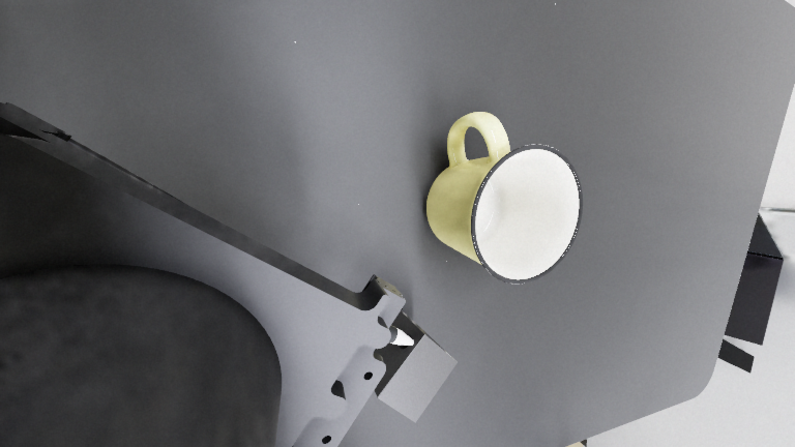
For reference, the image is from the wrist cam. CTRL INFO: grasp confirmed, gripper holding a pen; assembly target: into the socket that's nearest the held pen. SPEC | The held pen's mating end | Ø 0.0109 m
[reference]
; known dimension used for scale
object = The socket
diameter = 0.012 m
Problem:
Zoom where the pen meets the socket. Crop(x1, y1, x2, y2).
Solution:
crop(370, 290, 480, 400)
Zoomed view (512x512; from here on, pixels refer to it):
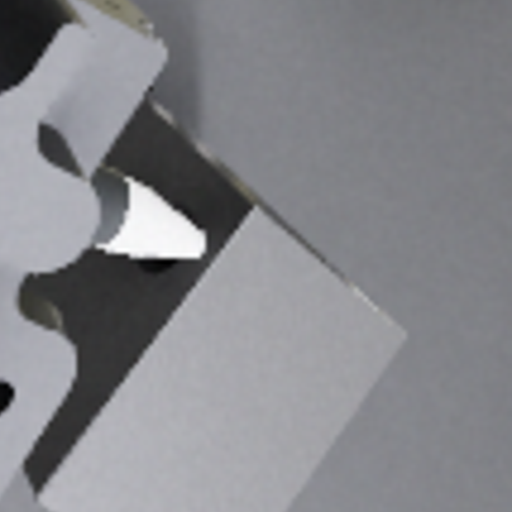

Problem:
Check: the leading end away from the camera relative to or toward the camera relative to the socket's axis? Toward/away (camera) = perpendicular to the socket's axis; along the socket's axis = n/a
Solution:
toward

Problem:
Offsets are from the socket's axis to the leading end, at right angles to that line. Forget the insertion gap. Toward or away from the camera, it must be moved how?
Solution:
Away from the camera

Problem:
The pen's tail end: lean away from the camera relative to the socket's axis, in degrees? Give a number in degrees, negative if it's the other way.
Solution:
-3

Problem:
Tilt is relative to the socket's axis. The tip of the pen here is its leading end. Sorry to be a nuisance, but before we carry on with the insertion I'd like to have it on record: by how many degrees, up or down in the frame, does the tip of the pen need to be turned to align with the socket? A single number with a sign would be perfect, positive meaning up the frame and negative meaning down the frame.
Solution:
-13°

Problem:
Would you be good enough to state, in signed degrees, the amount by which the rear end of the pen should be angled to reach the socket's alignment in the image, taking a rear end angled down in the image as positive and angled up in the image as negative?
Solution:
-13°
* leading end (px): (197, 245)
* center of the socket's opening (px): (164, 237)
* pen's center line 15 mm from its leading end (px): (124, 215)
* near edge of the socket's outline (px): (184, 253)
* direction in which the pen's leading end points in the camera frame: [0.75, 0.50, 0.44]
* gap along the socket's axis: 1 mm
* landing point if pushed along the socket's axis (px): (202, 249)
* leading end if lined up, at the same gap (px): (159, 232)
